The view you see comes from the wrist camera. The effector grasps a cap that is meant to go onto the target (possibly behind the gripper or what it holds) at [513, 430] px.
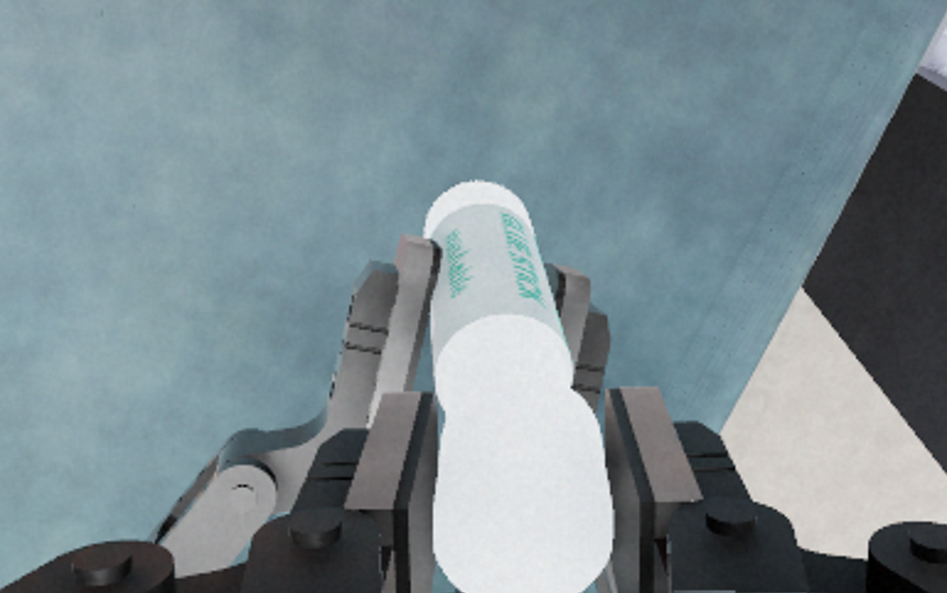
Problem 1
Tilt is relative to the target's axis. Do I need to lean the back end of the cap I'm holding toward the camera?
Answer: No.
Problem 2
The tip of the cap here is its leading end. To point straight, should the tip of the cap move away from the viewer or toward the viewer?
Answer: toward
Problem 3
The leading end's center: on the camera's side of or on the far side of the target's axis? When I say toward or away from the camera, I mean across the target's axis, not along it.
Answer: camera's side
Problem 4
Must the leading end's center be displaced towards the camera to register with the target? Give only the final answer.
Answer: no
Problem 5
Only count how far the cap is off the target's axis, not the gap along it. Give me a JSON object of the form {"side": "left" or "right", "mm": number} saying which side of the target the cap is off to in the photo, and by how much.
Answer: {"side": "right", "mm": 1}
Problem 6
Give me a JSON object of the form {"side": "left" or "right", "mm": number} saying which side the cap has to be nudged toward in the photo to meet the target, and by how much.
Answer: {"side": "left", "mm": 1}
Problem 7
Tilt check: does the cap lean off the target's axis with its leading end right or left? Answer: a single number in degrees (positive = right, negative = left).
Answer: 4
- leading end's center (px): [521, 447]
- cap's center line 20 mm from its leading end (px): [523, 518]
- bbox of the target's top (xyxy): [447, 372, 579, 485]
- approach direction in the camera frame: [-0.14, -0.37, 0.92]
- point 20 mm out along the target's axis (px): [528, 507]
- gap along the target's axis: 0.008 m
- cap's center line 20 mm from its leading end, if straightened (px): [537, 530]
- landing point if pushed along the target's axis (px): [516, 419]
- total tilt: 8°
